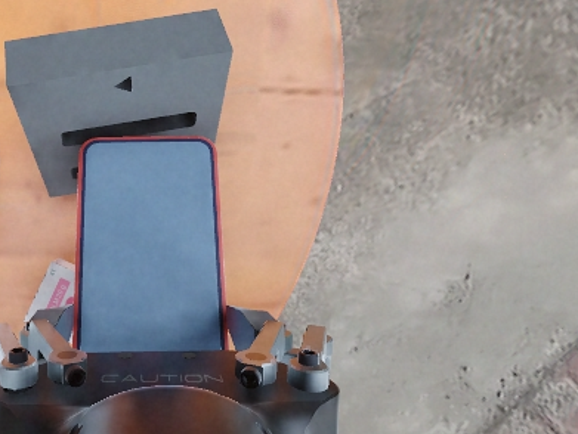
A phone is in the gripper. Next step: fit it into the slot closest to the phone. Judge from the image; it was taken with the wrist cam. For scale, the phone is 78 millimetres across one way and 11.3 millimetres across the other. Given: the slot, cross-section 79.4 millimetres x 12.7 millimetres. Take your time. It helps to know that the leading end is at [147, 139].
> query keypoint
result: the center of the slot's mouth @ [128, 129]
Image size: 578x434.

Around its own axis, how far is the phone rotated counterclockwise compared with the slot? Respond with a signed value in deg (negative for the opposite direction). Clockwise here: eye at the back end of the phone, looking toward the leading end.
-1
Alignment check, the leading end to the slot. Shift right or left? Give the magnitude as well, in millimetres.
Left, 9.2 mm
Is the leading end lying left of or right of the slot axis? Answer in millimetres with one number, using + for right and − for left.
9.2
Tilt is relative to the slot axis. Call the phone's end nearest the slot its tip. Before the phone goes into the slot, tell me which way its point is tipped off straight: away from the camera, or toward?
Toward
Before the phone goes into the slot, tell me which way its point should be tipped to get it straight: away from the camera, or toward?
Away
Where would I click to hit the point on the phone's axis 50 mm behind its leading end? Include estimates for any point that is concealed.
[148, 222]
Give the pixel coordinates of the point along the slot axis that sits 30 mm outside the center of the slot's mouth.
[137, 171]
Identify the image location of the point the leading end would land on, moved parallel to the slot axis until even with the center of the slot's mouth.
[145, 129]
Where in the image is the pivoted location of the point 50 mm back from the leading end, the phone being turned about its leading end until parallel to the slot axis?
[164, 213]
